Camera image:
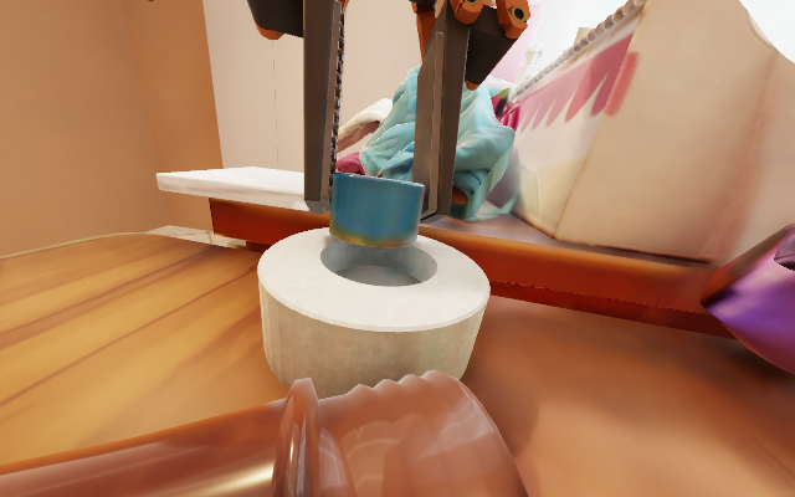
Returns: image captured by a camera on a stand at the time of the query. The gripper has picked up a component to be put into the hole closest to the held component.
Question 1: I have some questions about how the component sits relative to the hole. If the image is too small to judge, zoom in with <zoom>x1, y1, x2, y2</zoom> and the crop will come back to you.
<zoom>200, 100, 450, 350</zoom>
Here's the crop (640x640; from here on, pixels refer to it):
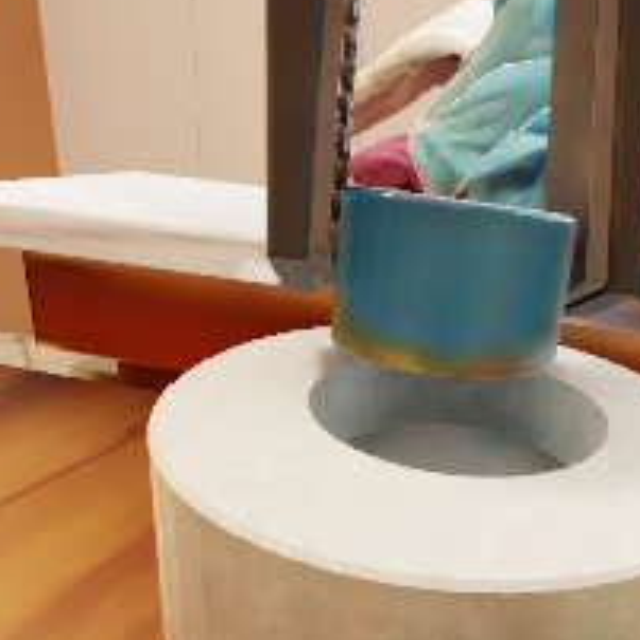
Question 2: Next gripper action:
Tilt the component's rear end 4° towards the camera, pivoting on its bottom. Move the component 3 mm right and 12 mm towards the camera. Then slide it straight in.
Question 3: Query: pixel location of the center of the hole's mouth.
(462, 401)
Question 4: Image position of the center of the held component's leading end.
(445, 345)
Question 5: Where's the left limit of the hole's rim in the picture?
(312, 385)
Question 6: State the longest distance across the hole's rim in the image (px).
304
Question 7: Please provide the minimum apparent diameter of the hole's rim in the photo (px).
121
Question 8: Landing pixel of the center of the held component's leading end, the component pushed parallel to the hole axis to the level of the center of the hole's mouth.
(443, 366)
